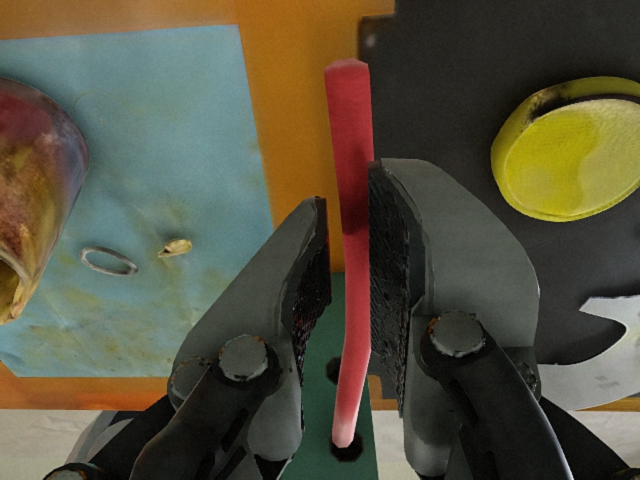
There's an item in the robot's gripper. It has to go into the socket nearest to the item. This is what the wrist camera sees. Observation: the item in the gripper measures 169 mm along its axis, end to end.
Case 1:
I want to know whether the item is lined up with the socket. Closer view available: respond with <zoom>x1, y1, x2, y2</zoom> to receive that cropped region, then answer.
<zoom>290, 380, 390, 480</zoom>
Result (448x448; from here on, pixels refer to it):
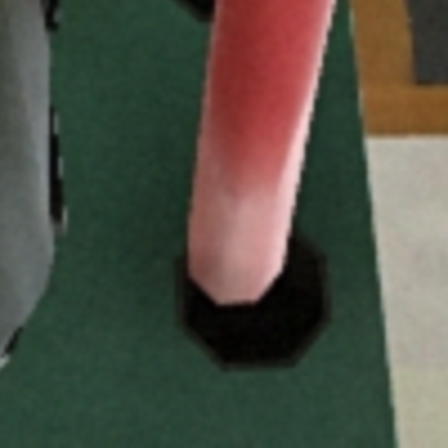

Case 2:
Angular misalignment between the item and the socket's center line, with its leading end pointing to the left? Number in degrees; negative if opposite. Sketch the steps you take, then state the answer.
Leading end at x=234, y=254
30 mm back along its center line: x=234, y=108
If it were straight, that would be at x=229, y=109
The difference has a component of 5.6 px to the right
At about 12.01 px/mm, that's 5.6 / 12.01 = 0.5 mm
Its rear end leans asin(0.5 / 30) = 1° that way, so its leading end points to the left
=> 1

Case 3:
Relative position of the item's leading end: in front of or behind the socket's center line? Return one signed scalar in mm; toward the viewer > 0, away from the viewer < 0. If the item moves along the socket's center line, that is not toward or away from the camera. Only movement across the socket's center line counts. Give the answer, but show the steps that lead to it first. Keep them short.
Leading end at x=234, y=254, socket at x=252, y=290
Gap along the axis ≈ 7.9 mm
Pushed straight in, it lands at x=235, y=288
Its miss has a component of 2.7 px away from the viewer
Scale that way ≈ 10.48 px/mm
Offset = 2.7 / 10.48 = 0.3 mm
=> -0.3

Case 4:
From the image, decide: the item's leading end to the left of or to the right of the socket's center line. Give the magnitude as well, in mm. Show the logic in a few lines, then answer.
Leading end at x=234, y=254, socket at x=252, y=290
Gap along the axis ≈ 7.9 mm
Pushed straight in, it lands at x=235, y=288
Its miss has a component of 16.5 px to the left
Scale that way ≈ 10.57 px/mm
Offset = 16.5 / 10.57 = 1.6 mm
=> Left, 1.6 mm

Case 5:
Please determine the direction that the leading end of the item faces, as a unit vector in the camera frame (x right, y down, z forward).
[0.03, 0.67, 0.74]

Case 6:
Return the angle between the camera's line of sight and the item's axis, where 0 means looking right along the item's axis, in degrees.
22°

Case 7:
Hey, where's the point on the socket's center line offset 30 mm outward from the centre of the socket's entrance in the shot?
x=249, y=152

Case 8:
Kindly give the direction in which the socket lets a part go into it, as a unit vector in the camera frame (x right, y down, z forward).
[0.05, 0.67, 0.74]

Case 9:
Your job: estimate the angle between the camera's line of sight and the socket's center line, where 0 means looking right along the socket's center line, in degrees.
22°
